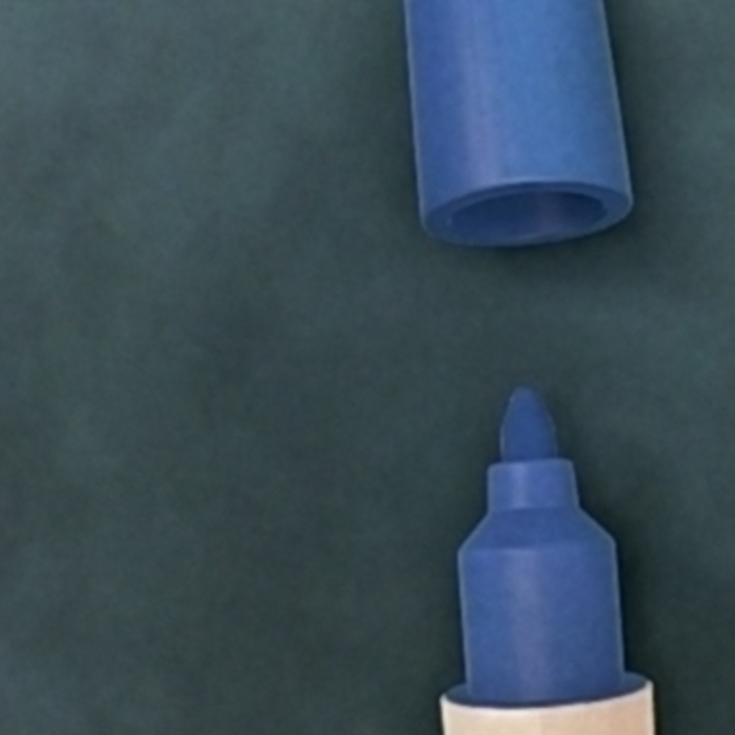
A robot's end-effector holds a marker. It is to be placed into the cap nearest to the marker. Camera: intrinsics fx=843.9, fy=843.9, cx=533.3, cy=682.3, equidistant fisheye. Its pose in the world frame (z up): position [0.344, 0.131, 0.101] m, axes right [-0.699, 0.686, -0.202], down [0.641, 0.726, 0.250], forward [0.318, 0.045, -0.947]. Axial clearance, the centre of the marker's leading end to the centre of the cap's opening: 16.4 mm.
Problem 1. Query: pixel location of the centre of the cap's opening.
[527, 217]
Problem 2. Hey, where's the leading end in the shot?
[524, 388]
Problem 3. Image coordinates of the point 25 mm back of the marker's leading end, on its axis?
[545, 680]
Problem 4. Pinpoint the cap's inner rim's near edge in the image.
[525, 192]
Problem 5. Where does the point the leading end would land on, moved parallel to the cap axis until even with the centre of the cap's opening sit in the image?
[506, 207]
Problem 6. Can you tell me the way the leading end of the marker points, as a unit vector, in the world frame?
[-0.63, -0.77, -0.08]
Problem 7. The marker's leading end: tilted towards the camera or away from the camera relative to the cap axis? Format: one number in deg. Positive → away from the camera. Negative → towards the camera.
4
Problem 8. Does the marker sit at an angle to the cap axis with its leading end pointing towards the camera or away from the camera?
Away
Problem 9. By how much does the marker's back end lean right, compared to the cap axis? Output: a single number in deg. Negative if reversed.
-1
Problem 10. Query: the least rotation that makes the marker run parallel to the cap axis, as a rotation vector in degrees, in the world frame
[-4, 3, 1]
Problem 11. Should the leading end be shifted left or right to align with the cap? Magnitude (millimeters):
Right, 1.8 mm
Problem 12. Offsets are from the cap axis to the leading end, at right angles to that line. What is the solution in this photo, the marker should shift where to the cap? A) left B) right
B
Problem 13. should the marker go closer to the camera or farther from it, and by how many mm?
farther from the camera, 3.7 mm
